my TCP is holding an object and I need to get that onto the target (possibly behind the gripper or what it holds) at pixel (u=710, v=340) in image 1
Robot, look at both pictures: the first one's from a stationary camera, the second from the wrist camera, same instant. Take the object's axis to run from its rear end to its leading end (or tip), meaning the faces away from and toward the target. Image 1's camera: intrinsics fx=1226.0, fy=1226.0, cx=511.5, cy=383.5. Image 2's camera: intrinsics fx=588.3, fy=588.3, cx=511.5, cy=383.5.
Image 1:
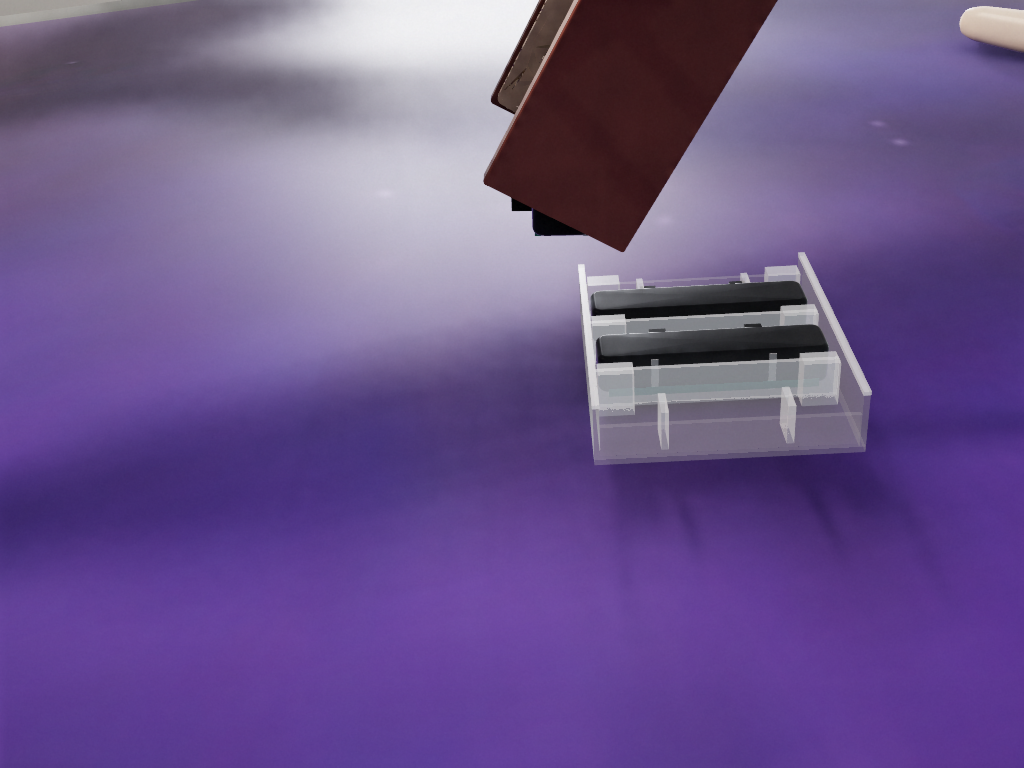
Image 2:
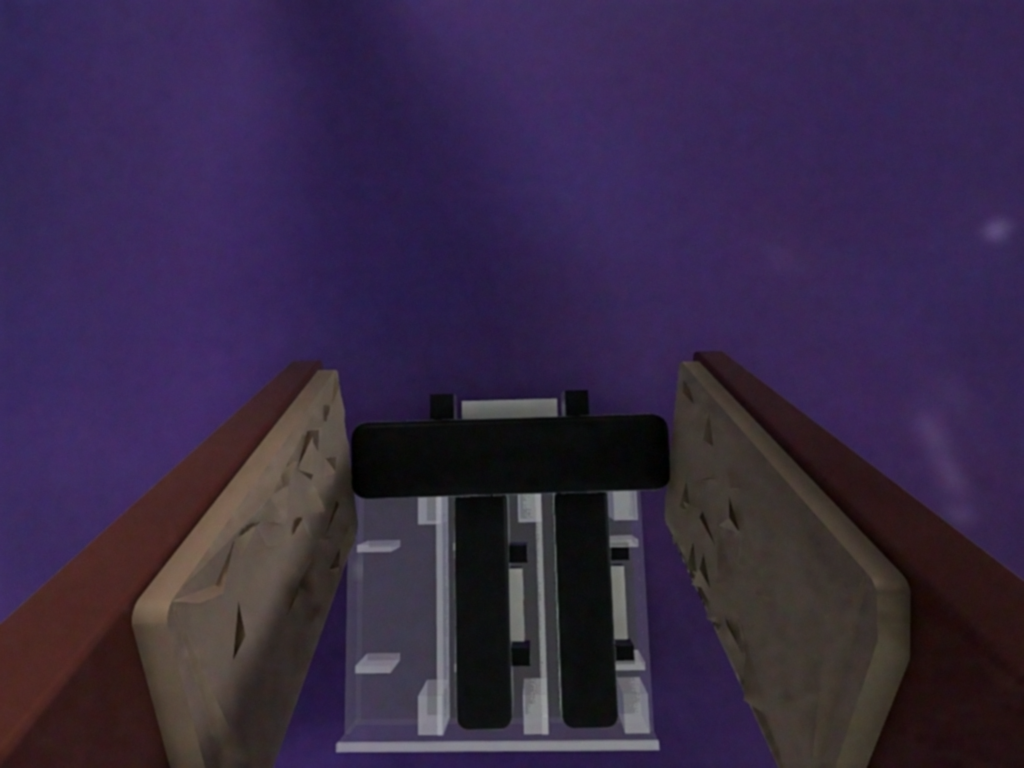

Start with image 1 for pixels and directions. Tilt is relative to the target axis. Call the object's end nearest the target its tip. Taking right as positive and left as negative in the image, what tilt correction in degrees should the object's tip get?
2.3°

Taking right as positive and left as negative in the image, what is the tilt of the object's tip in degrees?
-2.3°

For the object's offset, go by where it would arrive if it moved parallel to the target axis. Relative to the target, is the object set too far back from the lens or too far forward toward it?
Too far back from the lens, 4.7 mm.

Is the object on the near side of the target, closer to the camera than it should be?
No

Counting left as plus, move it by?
-26.8 mm

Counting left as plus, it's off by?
26.8 mm

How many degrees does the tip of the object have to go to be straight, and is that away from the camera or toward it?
3.5°, away from the camera

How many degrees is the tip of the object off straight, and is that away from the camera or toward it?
3.5°, toward the camera
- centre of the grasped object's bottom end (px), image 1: [550, 198]
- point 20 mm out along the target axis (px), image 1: [713, 233]
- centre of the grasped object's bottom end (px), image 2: [510, 443]
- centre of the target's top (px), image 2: [481, 607]
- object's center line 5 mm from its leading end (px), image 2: [510, 443]
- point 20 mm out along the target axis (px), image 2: [468, 640]
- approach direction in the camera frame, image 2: [0.04, 0.15, 0.99]
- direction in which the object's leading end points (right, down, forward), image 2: [-0.01, 0.11, 0.99]
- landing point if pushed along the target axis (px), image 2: [516, 450]
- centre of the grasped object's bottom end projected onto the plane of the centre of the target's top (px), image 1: [557, 330]

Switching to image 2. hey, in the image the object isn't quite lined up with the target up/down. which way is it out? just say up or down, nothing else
up

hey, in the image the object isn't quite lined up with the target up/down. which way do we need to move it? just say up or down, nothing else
down
